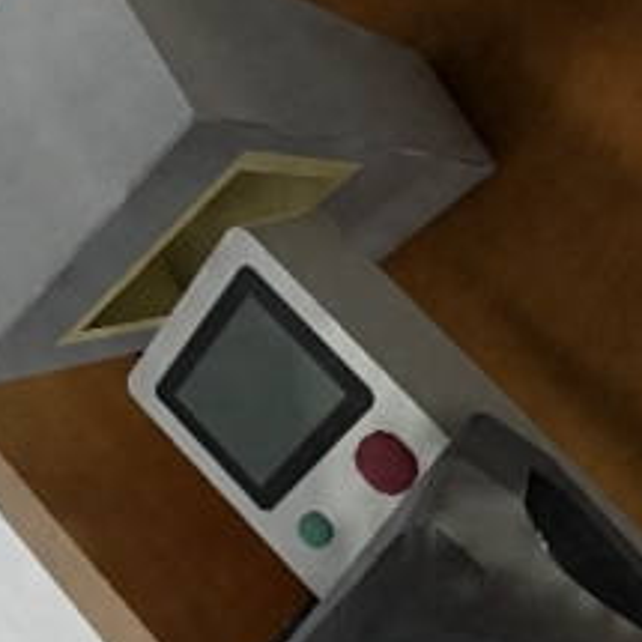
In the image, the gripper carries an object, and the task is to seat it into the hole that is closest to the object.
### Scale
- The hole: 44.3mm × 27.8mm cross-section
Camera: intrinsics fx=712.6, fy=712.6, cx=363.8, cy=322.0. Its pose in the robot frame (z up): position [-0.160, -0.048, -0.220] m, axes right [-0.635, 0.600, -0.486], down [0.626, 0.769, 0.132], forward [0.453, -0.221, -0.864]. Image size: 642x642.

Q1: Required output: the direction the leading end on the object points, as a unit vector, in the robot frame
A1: [0.06, -0.99, 0.14]

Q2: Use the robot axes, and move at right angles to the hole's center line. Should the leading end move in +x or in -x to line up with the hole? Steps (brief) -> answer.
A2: Move right ≈ 2.4 mm, along [-0.79, 0.10, -0.61]
Move away from the camera ≈ -2.2 mm, along [0.60, -0.07, -0.80]
x: 2.4 × -0.79 + -2.2 × 0.6 = -3.2 mm
Final answer: -x

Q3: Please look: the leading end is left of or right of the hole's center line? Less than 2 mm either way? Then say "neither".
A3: Left

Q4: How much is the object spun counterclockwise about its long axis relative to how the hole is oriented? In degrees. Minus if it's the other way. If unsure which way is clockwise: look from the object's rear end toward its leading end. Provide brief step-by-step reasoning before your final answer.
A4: Across its leading end, its midline runs from [167, 362] to [275, 210]
Matched to the hole, that would run from [165, 363] to [277, 210]
So it's rolled about 2° counterclockwise
Final answer: 2

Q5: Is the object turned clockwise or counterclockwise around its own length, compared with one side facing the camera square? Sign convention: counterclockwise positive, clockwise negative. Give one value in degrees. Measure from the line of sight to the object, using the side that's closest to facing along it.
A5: 36

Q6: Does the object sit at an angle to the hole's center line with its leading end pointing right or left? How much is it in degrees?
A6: Left, 13°

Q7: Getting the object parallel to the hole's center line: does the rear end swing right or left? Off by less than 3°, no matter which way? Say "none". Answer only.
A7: Left

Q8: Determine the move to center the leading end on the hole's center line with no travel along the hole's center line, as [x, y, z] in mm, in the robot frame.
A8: [-3.2, 0.4, 0.3]

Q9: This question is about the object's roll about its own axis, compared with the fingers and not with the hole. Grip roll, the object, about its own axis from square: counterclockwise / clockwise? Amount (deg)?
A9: Counterclockwise, 8°
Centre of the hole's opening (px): [211, 253]
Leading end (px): [217, 292]
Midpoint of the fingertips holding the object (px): [422, 530]
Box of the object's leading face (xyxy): [123, 202, 311, 383]
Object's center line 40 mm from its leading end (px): [377, 458]
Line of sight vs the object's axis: 73°
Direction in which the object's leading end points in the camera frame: [-0.70, -0.71, 0.12]
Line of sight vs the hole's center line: 70°
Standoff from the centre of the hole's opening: 6.0 mm
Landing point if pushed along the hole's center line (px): [201, 264]
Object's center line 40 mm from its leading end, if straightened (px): [334, 492]
